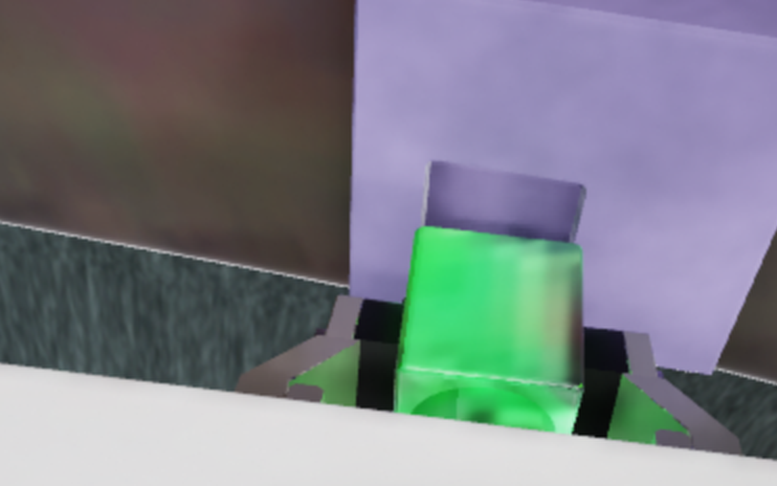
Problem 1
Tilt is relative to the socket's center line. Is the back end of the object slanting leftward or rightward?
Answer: It slants rightward.
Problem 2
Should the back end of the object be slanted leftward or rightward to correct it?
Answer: It should be slanted leftward.
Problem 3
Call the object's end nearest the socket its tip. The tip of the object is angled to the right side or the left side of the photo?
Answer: It is angled to the left side.
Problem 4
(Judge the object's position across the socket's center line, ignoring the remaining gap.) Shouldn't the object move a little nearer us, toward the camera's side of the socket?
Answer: No
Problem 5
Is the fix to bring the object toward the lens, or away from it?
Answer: Away from the lens, 3.5 mm.
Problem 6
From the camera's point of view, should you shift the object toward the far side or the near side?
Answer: The far side
